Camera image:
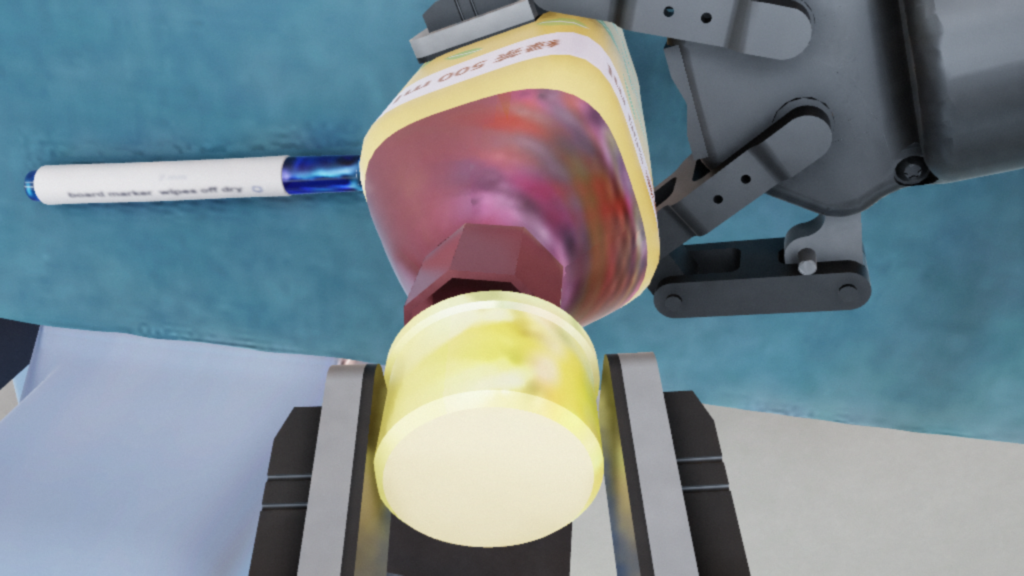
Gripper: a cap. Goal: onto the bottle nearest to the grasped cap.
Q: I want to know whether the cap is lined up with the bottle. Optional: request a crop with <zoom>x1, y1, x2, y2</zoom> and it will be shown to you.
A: <zoom>290, 160, 680, 550</zoom>
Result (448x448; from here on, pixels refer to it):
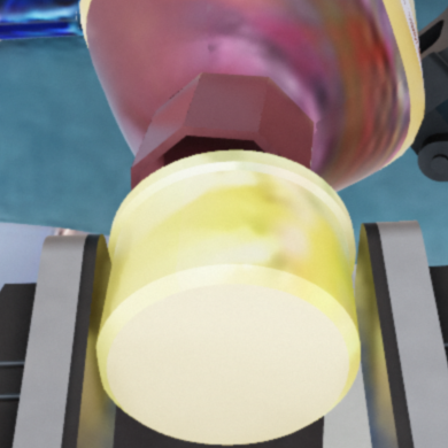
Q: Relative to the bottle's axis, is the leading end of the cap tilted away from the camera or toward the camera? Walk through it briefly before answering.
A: Leading end at (232, 245)
20 mm back along its center line: (232, 353)
If it were straight, that would be at (212, 339)
The difference has a component of 11.4 px away from the camera
At about 6.56 px/mm, that's 11.4 / 6.56 = 1.7 mm
Its tail end leans asin(1.7 / 20) = 5° that way, so its leading end points toward the camera
Answer: toward
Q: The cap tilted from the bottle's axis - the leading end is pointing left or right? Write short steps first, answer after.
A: Leading end at (232, 245)
20 mm back along its center line: (232, 353)
If it were straight, that would be at (212, 339)
The difference has a component of 23.8 px right
At about 8.39 px/mm, that's 23.8 / 8.39 = 2.8 mm
Its tail end leans asin(2.8 / 20) = 8° that way, so its leading end points left
Answer: left
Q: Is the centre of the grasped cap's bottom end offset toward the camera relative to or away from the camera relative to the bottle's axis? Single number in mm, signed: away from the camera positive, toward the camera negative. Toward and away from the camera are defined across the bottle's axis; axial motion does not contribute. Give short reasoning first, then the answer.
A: Leading end at (232, 245), bottle at (218, 208)
Gap along the axis ≈ 9.9 mm
Pushed straight on, it lands at (240, 208)
Its miss has a component of 5.2 px toward the camera
Scale that way ≈ 5.8 px/mm
Offset = 5.2 / 5.8 = 0.9 mm
Answer: -0.9
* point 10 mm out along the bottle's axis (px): (208, 246)
